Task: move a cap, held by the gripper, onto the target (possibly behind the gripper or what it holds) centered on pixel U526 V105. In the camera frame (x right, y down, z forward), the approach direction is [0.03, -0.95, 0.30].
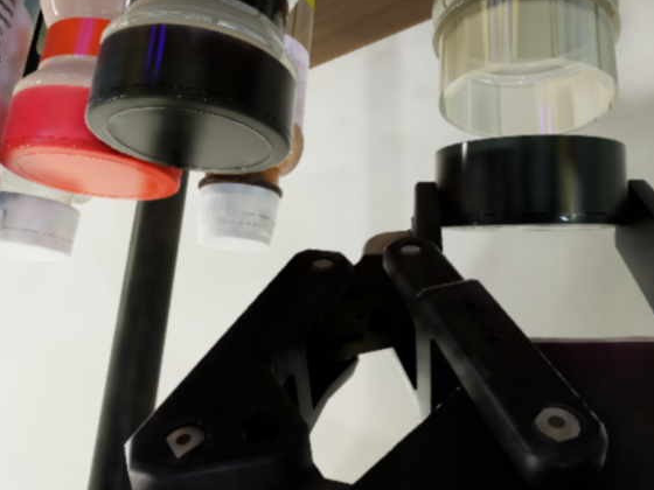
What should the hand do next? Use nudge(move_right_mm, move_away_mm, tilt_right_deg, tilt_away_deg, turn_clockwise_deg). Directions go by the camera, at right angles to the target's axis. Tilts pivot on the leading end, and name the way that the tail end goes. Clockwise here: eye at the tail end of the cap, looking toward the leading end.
nudge(0.3, -5.0, 1, -13, 0)
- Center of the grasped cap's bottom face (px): (526, 152)
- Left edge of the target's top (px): (443, 111)
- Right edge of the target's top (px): (614, 99)
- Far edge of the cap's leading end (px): (527, 165)
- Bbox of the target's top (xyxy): [443, 61, 614, 138]
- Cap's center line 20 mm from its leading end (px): (528, 221)
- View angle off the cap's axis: 81°
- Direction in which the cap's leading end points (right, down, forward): [-0.01, -1.00, 0.08]
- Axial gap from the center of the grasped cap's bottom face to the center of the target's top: 13 mm
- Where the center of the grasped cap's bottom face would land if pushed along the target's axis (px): (525, 113)
